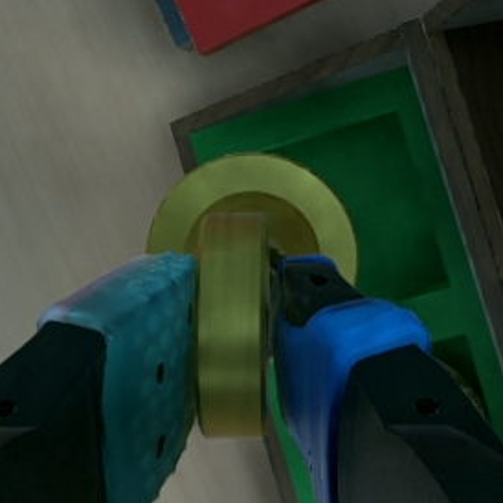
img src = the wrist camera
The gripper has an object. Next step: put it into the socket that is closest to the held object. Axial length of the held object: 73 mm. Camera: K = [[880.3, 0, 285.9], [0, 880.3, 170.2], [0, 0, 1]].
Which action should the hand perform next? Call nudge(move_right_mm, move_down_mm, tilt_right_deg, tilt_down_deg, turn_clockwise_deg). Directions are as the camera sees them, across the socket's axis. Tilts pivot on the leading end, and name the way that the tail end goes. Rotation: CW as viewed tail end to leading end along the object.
nudge(12.1, -3.8, -9, -3, 0)
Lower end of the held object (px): [253, 254]
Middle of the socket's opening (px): [333, 223]
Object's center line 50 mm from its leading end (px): [239, 308]
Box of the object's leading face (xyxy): [150, 152, 355, 356]
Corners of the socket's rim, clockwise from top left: [219, 160], [396, 105], [452, 287], [272, 337]
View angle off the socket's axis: 7°
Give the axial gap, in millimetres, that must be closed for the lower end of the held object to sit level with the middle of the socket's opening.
Unclear from nearly end-on: about 31 to 53 mm. A look from the side would help.
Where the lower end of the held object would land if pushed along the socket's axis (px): [282, 238]
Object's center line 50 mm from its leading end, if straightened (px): [184, 292]
